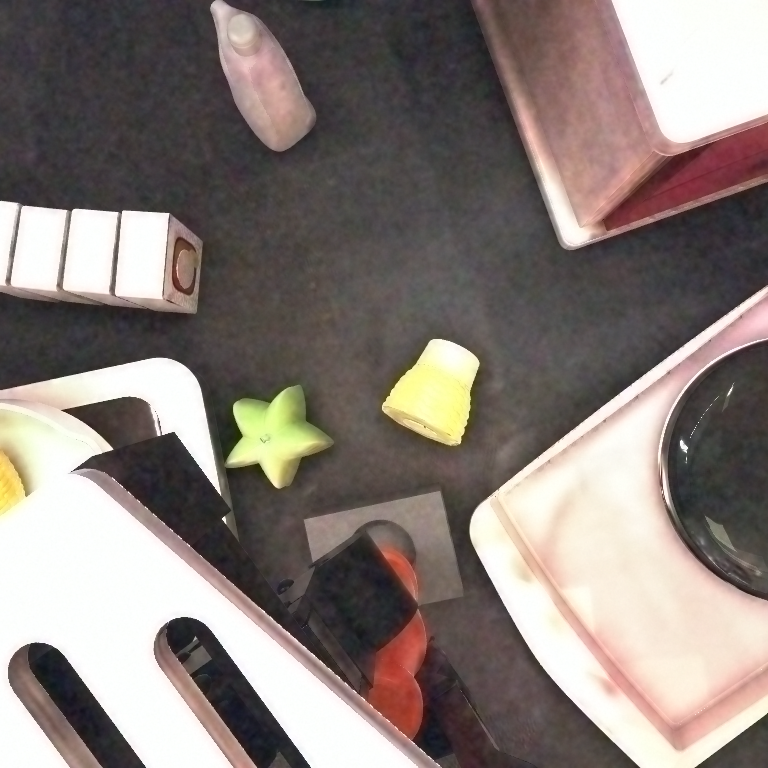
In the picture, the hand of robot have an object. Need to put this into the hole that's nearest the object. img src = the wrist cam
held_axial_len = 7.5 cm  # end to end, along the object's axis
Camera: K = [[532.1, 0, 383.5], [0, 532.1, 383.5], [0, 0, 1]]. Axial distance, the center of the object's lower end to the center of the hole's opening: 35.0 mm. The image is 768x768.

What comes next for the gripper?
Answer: Swing the object's rear end 4° left and 3° to the near side, pivoting on its leading end. Shift the object 0.6 mm left. Then slide it straight in.
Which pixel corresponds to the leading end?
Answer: (377, 584)
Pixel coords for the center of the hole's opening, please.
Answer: (381, 555)
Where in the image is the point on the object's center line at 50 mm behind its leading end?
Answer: (377, 657)
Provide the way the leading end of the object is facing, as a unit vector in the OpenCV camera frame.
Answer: [-0.01, -0.04, 1.00]
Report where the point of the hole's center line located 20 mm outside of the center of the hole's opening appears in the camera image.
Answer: (378, 570)
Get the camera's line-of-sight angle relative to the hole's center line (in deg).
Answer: 16°
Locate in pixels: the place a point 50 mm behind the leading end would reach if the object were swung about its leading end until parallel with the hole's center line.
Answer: (366, 645)
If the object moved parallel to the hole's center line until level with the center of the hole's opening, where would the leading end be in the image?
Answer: (382, 556)
